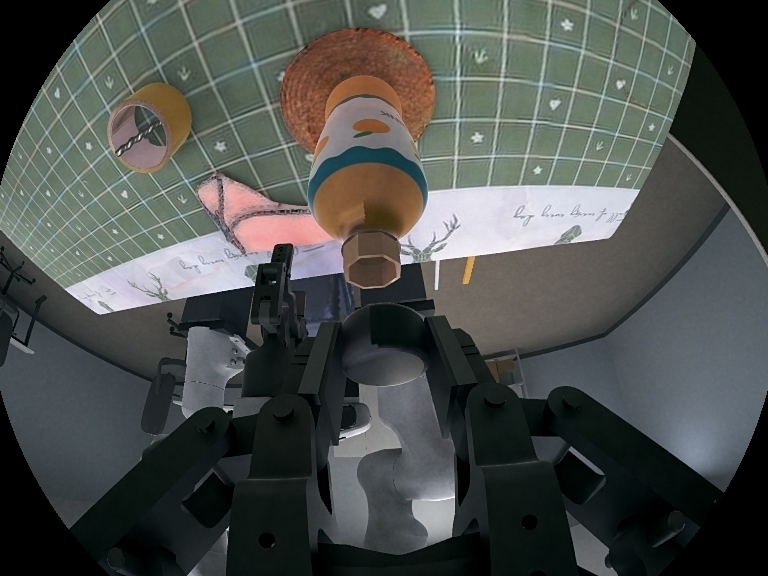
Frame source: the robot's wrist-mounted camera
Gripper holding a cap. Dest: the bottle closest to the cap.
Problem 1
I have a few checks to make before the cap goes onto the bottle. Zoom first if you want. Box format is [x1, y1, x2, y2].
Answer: [260, 220, 440, 400]
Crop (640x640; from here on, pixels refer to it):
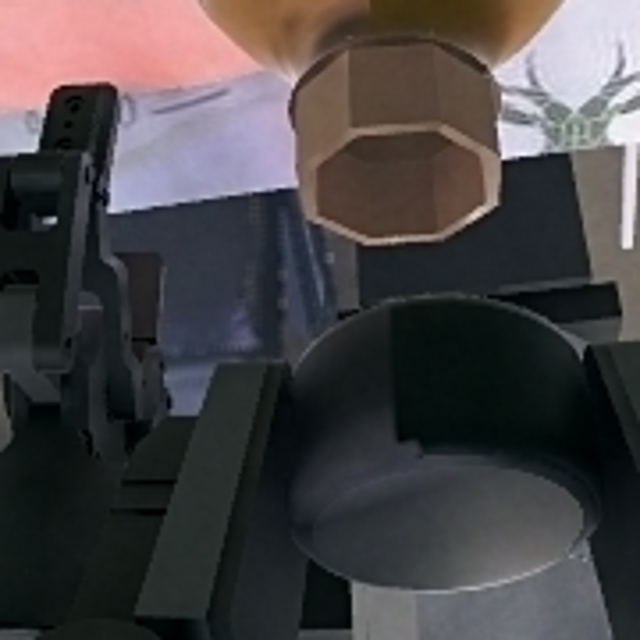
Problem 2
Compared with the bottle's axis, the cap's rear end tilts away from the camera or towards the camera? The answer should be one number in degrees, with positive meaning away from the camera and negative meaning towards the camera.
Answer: -13
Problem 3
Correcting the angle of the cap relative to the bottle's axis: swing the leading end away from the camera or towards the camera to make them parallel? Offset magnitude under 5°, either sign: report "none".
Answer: Towards
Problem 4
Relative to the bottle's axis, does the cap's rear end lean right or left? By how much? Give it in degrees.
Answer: 1° left
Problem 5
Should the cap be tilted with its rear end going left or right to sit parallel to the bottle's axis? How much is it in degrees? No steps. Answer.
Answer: 1° right
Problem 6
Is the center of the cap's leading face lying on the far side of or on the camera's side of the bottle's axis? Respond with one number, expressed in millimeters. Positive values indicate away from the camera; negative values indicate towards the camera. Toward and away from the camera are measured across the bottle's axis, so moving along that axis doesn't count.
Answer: -0.2
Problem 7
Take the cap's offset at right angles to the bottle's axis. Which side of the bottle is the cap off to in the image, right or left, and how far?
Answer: Right, 2.6 mm
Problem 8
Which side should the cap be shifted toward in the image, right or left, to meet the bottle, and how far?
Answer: Left, 2.6 mm
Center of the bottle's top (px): (399, 189)
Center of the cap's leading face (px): (437, 381)
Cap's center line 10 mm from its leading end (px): (443, 465)
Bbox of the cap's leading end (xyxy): [292, 284, 580, 458]
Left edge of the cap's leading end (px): (293, 390)
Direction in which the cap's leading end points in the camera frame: [-0.06, -0.71, 0.70]
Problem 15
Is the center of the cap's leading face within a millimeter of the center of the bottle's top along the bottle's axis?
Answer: No
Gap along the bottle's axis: 24.3 mm
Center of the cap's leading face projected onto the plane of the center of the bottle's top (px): (421, 186)
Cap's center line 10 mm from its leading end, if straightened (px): (444, 474)
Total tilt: 13°
